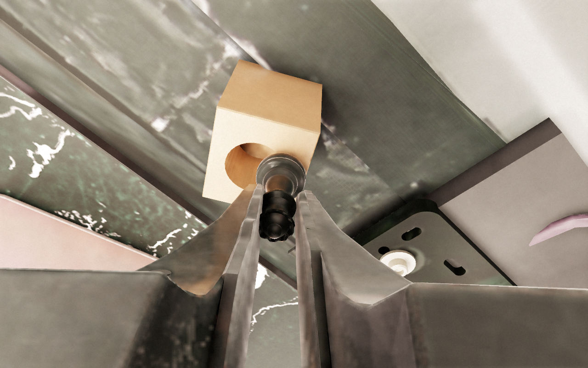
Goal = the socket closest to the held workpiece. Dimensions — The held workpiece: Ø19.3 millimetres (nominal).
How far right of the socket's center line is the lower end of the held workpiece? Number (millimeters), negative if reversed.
+10.9

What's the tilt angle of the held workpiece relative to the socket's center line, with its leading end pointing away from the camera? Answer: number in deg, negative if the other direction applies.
+10

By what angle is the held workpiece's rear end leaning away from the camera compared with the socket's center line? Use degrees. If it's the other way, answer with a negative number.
-10
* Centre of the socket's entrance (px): [254, 168]
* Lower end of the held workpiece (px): [281, 175]
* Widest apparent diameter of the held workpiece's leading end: 49 px
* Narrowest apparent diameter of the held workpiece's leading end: 44 px
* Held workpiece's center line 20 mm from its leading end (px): [278, 200]
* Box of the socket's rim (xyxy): [224, 142, 283, 191]
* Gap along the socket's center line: 2.7 mm
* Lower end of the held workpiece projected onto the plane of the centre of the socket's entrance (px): [281, 171]
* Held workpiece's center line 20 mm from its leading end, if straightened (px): [276, 207]
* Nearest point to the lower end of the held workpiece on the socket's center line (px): [253, 172]
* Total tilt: 10 degrees
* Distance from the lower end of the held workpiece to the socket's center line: 11.0 mm
